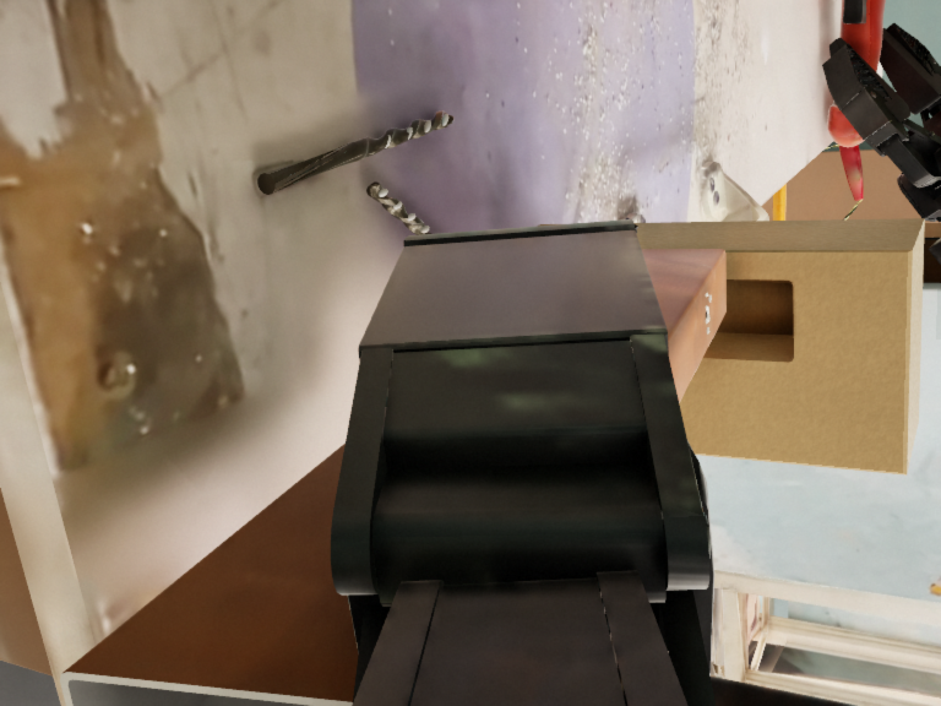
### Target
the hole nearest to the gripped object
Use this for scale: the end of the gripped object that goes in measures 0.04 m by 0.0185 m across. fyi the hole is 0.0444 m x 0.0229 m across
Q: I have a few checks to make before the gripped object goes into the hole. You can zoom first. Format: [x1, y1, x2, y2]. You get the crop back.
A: [500, 40, 900, 440]
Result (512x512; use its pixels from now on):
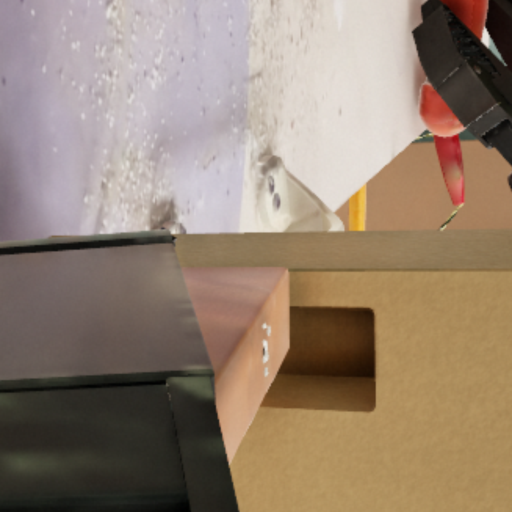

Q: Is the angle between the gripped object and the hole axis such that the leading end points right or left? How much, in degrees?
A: left, 6°

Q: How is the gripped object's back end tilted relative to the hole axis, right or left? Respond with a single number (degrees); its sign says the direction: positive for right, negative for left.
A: 6

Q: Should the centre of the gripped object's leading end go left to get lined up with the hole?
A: no

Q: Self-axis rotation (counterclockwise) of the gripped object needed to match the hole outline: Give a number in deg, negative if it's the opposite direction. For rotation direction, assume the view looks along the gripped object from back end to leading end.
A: 1

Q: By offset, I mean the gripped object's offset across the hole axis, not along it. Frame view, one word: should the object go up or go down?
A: down

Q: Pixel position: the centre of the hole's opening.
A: (269,357)

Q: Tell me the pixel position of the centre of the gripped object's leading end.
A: (194,309)

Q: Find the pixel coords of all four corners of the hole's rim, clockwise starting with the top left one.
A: (168,304), (374,307), (375,412), (174,402)

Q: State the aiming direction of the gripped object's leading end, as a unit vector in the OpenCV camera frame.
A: [0.37, -0.31, 0.88]

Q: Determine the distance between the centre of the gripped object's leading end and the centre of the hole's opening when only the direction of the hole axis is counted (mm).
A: 5.2 mm
